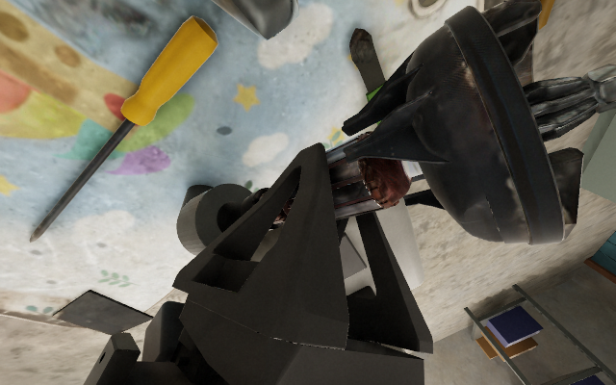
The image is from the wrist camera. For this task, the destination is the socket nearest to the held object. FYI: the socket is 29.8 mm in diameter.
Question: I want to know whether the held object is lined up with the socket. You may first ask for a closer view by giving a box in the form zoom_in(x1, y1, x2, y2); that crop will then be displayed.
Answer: zoom_in(190, 90, 380, 280)
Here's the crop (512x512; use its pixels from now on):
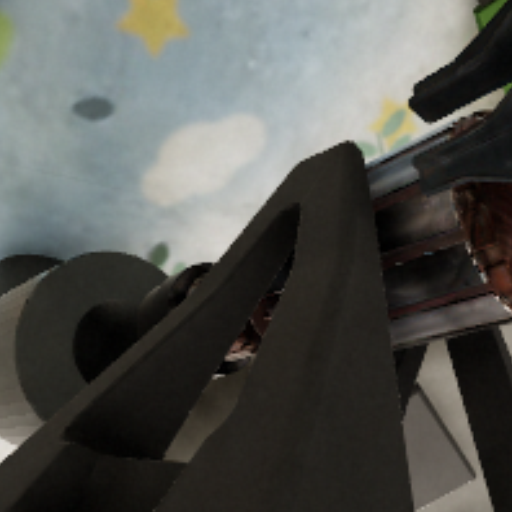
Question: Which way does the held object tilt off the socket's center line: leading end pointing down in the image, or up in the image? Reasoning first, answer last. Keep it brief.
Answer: Leading end at (178, 331)
50 mm back along its center line: (312, 283)
If it were straight, that would be at (311, 295)
The difference has a component of 11.5 px up in the image
At about 4.7 px/mm, that's 11.5 / 4.7 = 2.4 mm
Its rear end leans asin(2.4 / 50) = 3° that way, so its leading end points down in the image
Final answer: Down
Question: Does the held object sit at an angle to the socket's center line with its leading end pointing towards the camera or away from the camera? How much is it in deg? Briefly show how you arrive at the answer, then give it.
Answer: If it were straight, the held object would be seen about 35° from end-on
It's seen about 36° from end-on
Its rear end leans 36 - 35 = 1° away from the camera, so its leading end points towards the camera
Final answer: 1° towards
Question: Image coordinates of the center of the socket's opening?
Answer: (121, 347)
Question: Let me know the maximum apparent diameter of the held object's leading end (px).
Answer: 98
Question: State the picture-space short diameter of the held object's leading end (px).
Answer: 82
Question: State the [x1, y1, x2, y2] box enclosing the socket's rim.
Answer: [72, 299, 163, 396]
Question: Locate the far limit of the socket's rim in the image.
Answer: (162, 336)
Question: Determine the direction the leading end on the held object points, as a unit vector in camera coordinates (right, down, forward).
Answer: [-0.73, 0.27, 0.63]
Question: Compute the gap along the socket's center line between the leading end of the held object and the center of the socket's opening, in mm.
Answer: 31.6
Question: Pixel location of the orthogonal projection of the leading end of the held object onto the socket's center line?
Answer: (179, 331)
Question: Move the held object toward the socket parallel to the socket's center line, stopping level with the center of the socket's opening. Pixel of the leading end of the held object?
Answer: (119, 347)
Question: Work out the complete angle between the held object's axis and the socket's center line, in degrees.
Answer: 3
